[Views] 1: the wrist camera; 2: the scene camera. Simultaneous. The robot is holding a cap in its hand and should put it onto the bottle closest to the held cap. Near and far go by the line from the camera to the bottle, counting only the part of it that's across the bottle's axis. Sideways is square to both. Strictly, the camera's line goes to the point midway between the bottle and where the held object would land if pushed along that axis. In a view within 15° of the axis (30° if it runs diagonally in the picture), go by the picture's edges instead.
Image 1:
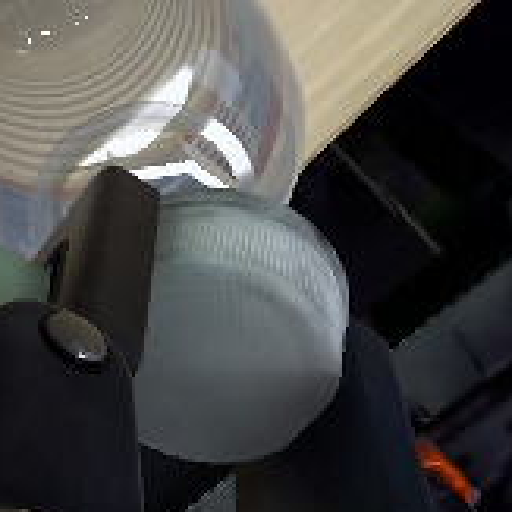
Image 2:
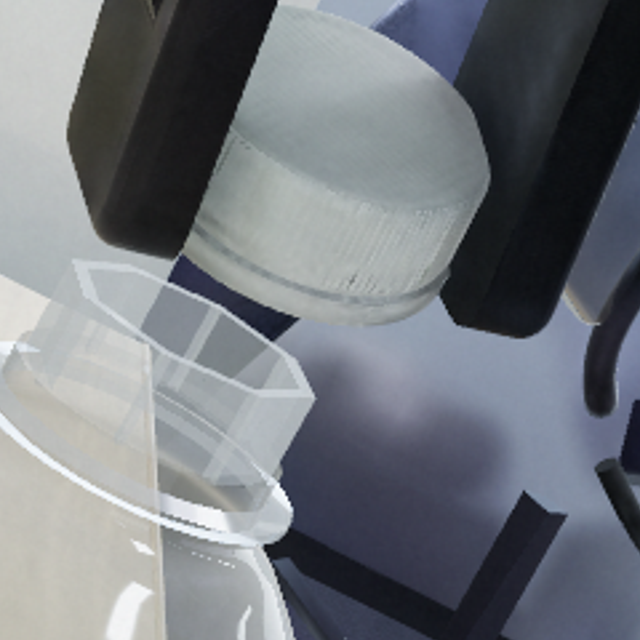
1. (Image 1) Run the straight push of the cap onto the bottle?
Not yet. Swing the cap's rear end 22 deg right, pivoting on its leading end. Shift the cap 3.8 mm left and 1.7 mm to the near side. Then push it straight on.
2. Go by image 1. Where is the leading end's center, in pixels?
(219, 294)
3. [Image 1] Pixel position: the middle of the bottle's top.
(162, 249)
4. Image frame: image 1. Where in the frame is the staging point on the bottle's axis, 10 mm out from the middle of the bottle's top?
(179, 287)
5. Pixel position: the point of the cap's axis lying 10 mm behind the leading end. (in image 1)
(209, 354)
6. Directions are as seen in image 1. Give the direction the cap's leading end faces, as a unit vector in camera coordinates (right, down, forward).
[0.09, -0.45, 0.89]
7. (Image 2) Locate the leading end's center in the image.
(290, 211)
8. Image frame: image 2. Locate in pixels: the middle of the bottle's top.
(193, 328)
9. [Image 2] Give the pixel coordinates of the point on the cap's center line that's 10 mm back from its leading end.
(336, 122)
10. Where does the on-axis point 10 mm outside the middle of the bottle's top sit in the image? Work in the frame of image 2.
(249, 228)
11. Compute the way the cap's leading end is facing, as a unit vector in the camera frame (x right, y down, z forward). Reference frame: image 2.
[-0.43, 0.73, 0.52]
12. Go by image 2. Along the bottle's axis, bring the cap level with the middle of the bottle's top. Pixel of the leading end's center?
(222, 333)
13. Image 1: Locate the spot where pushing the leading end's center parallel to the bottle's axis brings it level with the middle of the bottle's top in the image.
(196, 247)
